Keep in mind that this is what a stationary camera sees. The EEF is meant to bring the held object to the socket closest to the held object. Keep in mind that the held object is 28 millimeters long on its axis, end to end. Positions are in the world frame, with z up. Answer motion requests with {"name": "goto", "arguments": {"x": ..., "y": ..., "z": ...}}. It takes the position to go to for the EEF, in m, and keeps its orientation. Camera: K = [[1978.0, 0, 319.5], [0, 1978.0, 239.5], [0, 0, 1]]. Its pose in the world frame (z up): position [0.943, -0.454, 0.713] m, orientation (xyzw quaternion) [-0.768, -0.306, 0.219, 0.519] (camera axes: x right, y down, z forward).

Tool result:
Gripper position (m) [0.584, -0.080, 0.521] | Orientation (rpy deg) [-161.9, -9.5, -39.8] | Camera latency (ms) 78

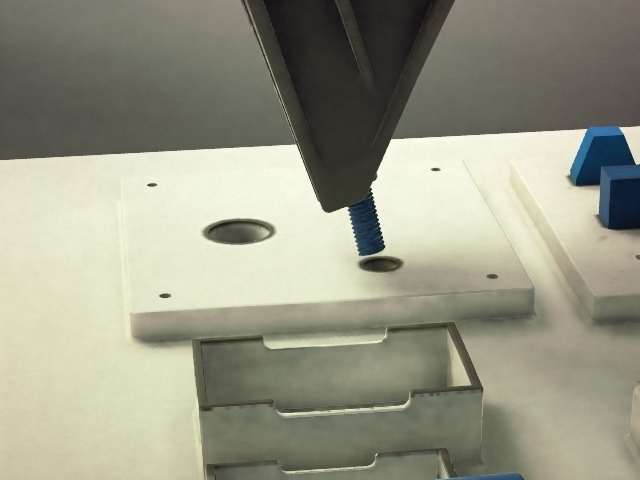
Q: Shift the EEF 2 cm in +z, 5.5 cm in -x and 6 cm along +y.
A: {"name": "goto", "arguments": {"x": 0.529, "y": -0.020, "z": 0.541}}
